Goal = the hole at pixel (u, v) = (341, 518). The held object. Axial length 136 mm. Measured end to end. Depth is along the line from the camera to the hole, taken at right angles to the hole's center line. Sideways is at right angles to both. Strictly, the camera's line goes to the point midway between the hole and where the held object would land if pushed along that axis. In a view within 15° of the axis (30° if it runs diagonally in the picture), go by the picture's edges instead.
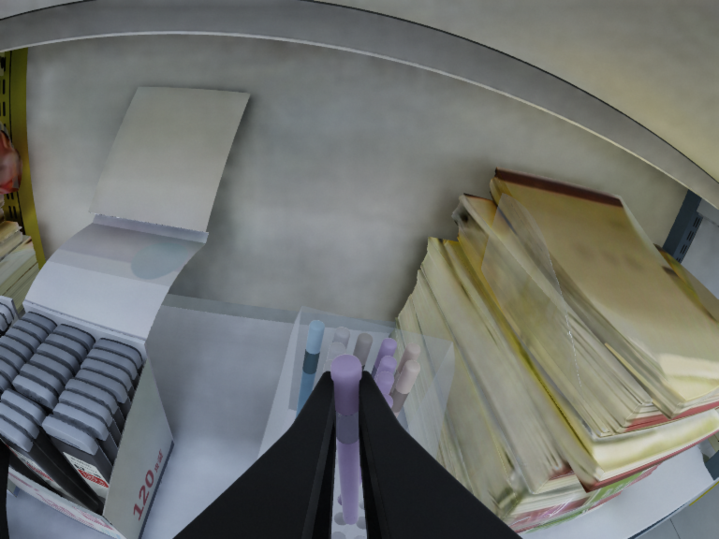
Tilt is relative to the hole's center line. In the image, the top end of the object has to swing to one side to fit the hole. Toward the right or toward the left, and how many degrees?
Toward the right, 10°
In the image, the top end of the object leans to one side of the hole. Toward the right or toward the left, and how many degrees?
Toward the left, 10°
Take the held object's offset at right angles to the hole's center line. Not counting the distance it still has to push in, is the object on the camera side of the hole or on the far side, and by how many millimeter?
On the camera side, 4.5 mm.
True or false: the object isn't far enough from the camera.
True
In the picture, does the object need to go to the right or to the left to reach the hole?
It needs to go to the left.
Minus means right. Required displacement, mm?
4.7 mm
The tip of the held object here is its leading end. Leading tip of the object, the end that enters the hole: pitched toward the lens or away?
Away
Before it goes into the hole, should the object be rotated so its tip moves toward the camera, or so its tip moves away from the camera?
It should be rotated so its tip moves toward the camera.
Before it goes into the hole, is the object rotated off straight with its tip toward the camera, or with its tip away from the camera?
It's rotated with its tip away from the camera.
